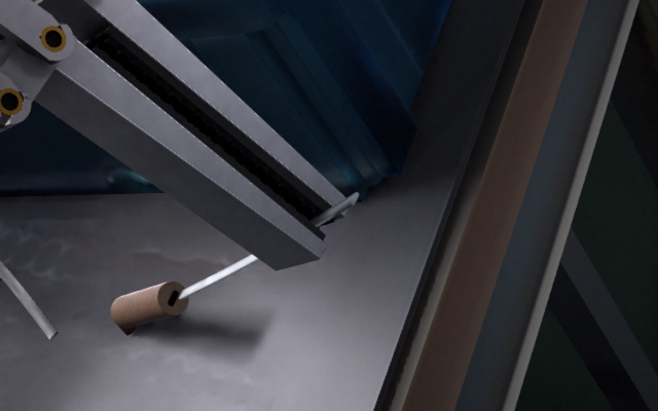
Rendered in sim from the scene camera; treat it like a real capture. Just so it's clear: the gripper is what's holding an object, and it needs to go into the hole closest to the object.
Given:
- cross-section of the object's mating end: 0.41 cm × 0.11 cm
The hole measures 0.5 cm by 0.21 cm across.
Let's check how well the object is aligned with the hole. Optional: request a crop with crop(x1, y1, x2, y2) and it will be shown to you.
crop(130, 220, 240, 330)
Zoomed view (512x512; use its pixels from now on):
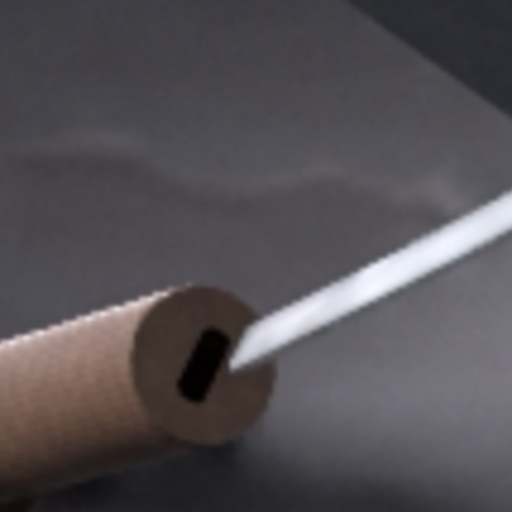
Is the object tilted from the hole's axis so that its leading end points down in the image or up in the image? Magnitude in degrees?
down, 5°
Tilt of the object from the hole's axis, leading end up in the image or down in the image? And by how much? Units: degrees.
down, 5°
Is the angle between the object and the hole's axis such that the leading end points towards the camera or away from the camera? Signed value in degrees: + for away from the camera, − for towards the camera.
4
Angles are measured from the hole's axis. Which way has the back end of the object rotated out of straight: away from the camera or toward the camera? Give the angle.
Toward the camera, 4°
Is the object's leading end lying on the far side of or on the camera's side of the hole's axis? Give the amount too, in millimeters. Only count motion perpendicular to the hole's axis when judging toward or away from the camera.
far side, 1.8 mm
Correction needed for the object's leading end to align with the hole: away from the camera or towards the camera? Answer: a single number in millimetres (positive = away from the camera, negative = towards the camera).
-1.8
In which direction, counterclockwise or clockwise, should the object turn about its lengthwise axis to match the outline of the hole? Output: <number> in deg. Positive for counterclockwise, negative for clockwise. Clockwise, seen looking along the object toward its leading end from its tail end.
1
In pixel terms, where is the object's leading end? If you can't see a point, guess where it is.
(245, 349)
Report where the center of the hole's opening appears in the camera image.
(203, 364)
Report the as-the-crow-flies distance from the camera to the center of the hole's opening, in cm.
51.2 cm
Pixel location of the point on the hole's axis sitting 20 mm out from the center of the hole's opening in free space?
(339, 325)
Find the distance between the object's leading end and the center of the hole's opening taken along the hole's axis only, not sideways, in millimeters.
2.6 mm
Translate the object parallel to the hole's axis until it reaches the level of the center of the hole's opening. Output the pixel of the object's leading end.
(227, 354)
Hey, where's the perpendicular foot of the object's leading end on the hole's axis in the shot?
(220, 360)
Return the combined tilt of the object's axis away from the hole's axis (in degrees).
6°
